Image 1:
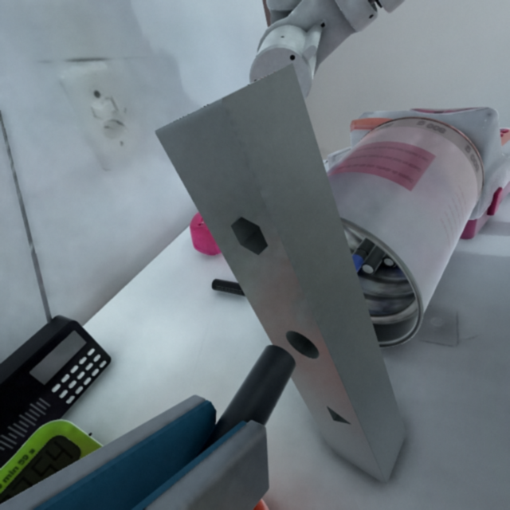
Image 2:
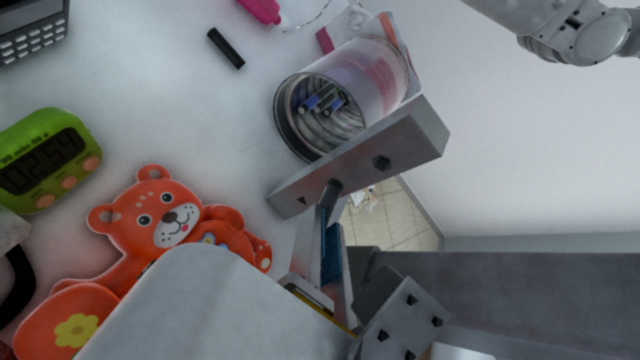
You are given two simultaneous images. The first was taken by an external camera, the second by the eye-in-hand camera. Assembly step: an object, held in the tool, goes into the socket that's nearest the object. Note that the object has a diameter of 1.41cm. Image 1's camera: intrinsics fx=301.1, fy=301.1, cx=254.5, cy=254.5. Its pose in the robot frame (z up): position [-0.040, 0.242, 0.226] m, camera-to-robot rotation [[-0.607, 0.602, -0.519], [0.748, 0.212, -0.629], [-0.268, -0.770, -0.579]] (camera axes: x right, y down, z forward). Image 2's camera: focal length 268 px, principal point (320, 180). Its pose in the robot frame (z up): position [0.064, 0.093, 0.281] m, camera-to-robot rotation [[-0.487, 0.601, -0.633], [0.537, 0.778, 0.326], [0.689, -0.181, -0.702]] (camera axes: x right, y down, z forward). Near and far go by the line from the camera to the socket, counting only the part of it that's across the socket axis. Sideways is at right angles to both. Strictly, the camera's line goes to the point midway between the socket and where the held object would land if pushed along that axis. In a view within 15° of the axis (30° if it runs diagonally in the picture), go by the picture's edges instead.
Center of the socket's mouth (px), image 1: (301, 344)
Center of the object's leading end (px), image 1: (281, 353)
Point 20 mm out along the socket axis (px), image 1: (275, 383)
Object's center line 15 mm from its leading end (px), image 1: (263, 385)
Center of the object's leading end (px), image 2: (333, 189)
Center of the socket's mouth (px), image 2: (335, 185)
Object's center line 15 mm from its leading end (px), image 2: (327, 202)
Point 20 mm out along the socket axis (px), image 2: (324, 199)
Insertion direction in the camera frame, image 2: [0.49, -0.60, 0.63]
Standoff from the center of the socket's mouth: 10.4 mm
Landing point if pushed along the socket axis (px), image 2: (338, 182)
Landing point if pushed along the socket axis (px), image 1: (295, 334)

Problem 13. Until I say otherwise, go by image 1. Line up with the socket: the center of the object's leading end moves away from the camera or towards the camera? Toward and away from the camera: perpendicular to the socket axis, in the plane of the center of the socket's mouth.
Away

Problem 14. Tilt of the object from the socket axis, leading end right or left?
Left

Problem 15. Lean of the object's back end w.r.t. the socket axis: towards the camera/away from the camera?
Towards

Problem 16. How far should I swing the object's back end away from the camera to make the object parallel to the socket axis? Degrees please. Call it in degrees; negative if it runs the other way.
+7.7
